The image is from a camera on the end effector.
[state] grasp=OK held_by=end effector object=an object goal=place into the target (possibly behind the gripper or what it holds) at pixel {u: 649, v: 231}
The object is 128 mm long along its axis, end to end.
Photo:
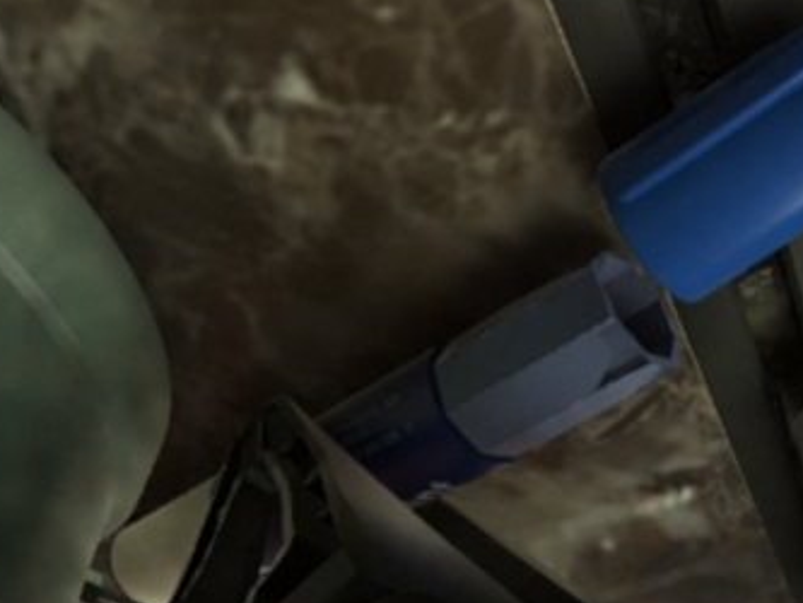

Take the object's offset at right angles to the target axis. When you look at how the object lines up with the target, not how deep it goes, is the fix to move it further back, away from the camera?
No
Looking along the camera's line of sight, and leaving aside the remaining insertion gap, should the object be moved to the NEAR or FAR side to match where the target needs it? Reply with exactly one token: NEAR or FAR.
NEAR
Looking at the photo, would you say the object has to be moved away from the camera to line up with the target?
No
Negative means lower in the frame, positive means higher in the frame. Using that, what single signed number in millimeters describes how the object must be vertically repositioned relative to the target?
+7.3 mm
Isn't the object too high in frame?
No
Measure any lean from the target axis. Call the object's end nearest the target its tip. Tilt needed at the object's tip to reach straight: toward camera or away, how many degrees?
Away, 1.7°
